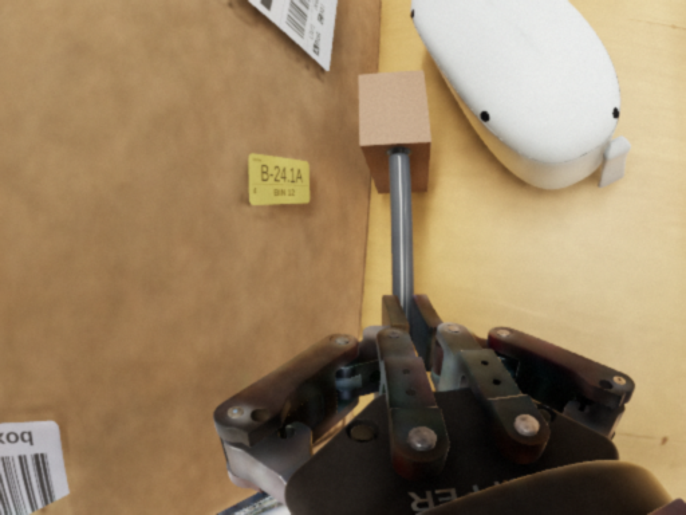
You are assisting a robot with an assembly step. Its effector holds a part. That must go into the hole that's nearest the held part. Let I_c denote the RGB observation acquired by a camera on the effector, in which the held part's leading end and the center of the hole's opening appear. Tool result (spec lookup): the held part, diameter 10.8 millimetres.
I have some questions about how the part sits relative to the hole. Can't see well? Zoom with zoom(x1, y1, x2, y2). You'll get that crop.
zoom(330, 100, 470, 240)
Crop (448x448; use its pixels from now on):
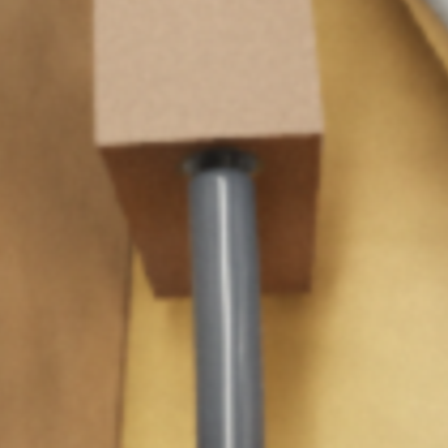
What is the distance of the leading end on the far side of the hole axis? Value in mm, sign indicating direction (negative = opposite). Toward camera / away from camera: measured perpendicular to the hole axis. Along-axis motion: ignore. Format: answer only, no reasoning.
0.0
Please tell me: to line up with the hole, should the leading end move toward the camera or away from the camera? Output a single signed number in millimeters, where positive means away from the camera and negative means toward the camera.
0.0
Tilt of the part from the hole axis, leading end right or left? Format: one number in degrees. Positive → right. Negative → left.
-0.1
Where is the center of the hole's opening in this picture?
(220,166)
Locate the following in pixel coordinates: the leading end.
(220,177)
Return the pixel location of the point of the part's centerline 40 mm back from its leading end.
(230,421)
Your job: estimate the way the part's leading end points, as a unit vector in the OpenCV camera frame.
[-0.01, -1.00, 0.09]
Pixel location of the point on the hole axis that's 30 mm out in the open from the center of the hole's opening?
(228,344)
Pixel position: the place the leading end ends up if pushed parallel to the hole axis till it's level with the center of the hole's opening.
(220,166)
